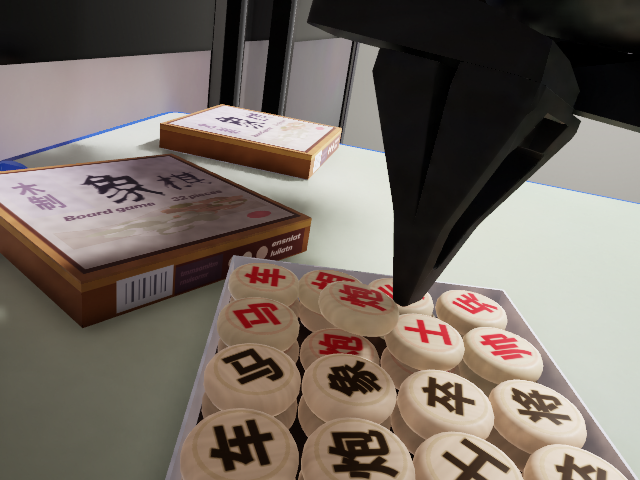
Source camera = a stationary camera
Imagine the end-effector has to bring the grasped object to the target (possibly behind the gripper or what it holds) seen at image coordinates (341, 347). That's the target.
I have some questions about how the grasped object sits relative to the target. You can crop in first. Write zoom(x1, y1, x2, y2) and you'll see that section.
zoom(260, 270, 410, 420)
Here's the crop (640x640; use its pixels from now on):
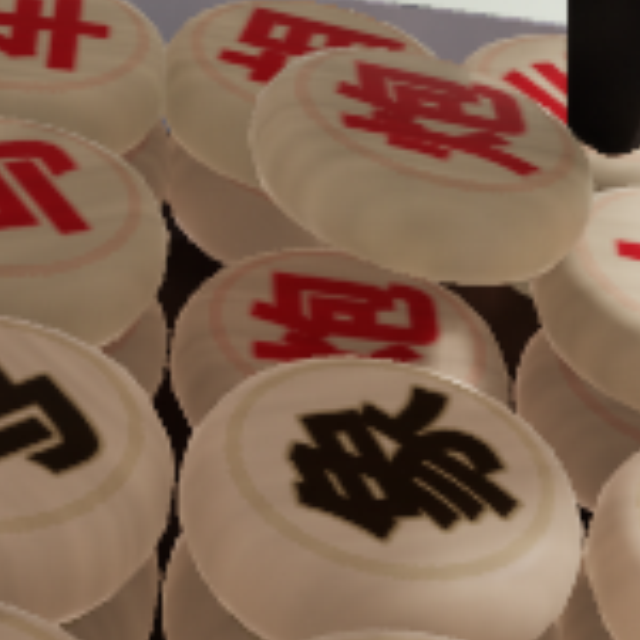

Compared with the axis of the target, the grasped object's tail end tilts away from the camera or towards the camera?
away

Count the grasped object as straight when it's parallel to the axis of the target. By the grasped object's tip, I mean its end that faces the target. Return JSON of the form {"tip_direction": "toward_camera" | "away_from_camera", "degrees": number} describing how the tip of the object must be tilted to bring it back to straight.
{"tip_direction": "away_from_camera", "degrees": 4}

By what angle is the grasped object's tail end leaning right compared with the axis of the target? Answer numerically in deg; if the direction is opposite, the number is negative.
4

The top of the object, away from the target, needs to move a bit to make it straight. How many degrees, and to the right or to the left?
4° to the left

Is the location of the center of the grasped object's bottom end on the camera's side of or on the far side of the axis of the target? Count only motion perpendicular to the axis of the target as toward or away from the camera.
far side

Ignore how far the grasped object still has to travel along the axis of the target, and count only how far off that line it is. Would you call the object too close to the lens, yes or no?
No

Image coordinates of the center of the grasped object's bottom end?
x=407, y=205

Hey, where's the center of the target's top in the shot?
x=348, y=329

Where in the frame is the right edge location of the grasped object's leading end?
x=566, y=252

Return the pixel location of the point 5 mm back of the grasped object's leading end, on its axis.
x=424, y=149

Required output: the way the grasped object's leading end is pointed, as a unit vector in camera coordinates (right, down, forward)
[-0.23, 0.91, 0.34]

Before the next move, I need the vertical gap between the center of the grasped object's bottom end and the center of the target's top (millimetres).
10.2 mm

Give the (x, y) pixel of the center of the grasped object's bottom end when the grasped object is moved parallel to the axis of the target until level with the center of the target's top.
x=384, y=315
